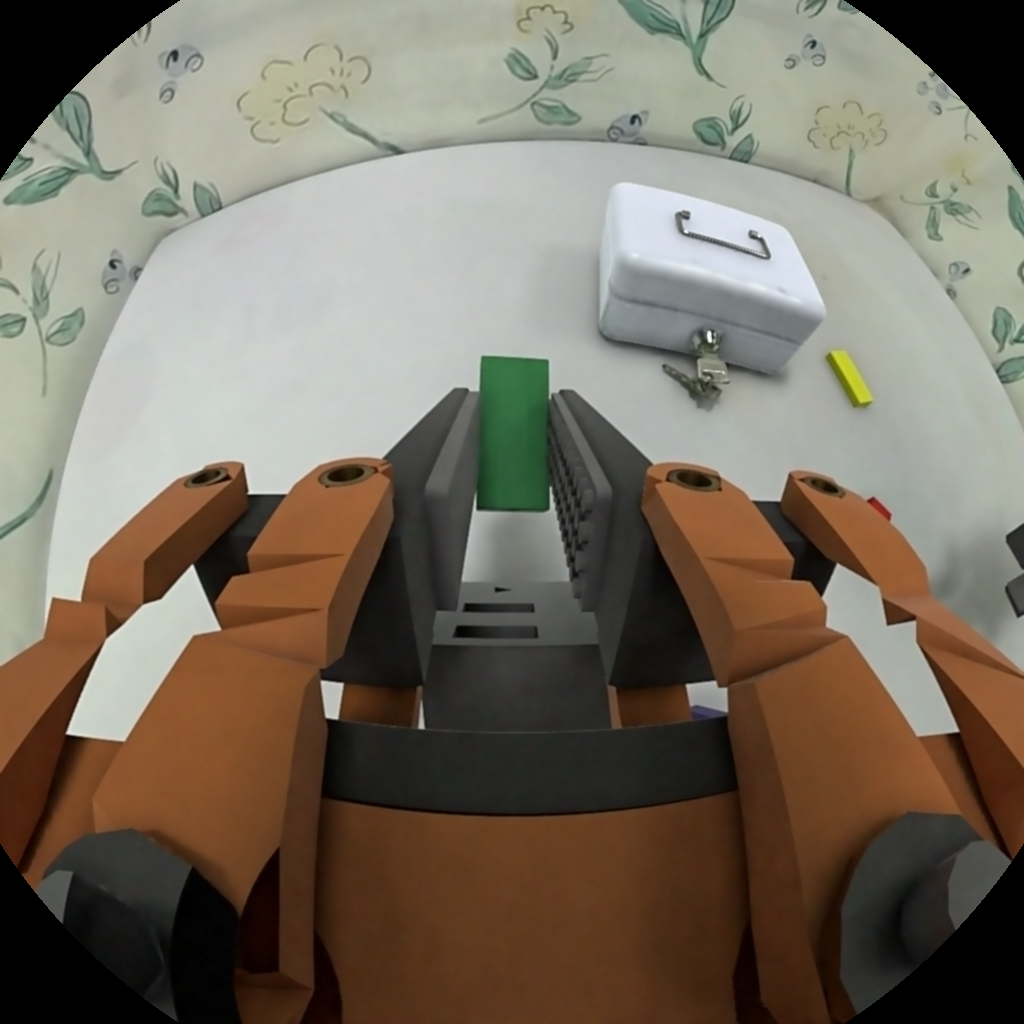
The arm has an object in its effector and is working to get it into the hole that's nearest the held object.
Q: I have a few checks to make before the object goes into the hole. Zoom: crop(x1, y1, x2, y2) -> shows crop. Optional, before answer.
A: crop(370, 320, 720, 670)
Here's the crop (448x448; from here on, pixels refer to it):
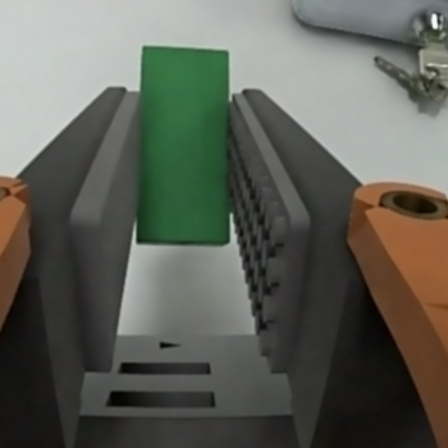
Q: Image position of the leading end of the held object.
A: (181, 244)
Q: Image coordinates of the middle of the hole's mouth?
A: (164, 368)
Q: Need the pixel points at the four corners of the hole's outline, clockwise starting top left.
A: (121, 362), (209, 362), (211, 374), (116, 374)
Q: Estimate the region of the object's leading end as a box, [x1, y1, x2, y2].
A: [135, 241, 230, 247]
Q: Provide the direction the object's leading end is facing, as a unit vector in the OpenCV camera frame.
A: [-0.01, 1.00, -0.10]
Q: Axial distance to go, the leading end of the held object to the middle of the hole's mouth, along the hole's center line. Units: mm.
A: 27 mm
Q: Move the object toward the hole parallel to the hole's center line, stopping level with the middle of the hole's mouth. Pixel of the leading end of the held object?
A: (182, 368)
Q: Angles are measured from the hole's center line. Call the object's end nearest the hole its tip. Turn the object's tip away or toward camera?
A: away
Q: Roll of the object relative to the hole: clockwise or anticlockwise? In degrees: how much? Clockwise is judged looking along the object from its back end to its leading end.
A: Anticlockwise, 6°
